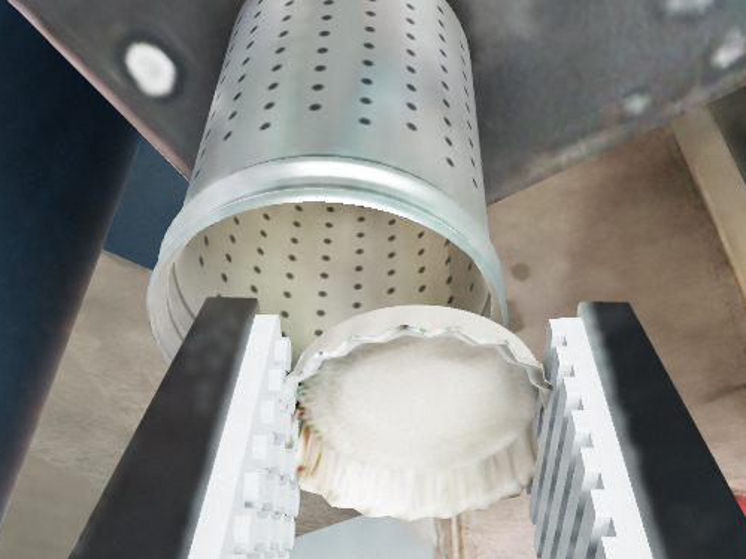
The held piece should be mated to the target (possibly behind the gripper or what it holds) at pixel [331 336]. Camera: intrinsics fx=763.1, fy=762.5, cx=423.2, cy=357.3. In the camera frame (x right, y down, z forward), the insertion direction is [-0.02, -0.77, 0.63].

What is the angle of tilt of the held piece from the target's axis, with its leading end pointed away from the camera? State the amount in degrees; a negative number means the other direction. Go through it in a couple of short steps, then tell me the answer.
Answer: Leading end at x=416, y=391
10 mm back along its center line: x=417, y=473
If it were straight, that would be at x=418, y=478
The difference has a component of 4.2 px toward the camera
At about 5.61 px/mm, that's 4.2 / 5.61 = 0.7 mm
Its rear end leans asin(0.7 / 10) = 4° that way, so its leading end points away from the camera
Answer: 4

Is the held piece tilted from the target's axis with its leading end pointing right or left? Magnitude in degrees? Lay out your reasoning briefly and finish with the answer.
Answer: Leading end at x=416, y=391
10 mm back along its center line: x=417, y=473
If it were straight, that would be at x=418, y=478
The difference has a component of 1.3 px left
At about 10.83 px/mm, that's 1.3 / 10.83 = 0.1 mm
Its rear end leans asin(0.1 / 10) = 1° that way, so its leading end points right
Answer: Right, 1°

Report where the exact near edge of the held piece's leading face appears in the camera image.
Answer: x=426, y=297

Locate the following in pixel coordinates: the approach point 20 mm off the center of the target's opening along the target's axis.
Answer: x=317, y=504

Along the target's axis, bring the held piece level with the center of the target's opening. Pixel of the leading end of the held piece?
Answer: x=416, y=336
